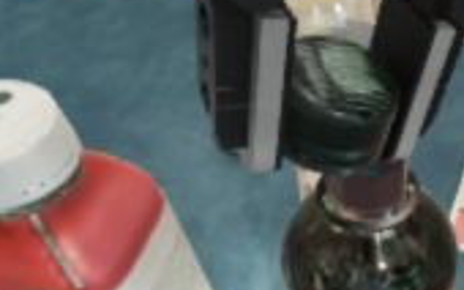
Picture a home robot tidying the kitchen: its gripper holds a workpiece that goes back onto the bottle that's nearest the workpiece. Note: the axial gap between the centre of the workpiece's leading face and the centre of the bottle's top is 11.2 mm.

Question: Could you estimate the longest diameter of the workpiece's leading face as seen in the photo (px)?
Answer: 119 px
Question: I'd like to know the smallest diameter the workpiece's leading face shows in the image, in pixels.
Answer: 76 px
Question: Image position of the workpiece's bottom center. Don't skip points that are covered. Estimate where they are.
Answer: (325, 133)
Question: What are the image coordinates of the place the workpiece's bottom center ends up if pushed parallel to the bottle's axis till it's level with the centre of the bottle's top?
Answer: (329, 166)
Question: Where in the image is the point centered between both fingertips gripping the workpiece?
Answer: (323, 122)
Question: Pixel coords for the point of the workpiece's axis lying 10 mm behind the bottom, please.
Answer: (333, 101)
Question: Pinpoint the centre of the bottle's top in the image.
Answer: (366, 148)
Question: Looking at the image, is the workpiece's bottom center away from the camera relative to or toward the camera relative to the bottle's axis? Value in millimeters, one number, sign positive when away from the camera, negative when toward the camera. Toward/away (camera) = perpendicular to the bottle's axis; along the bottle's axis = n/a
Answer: -6.0
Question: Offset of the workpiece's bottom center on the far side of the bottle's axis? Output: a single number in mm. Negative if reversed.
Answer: -6.0
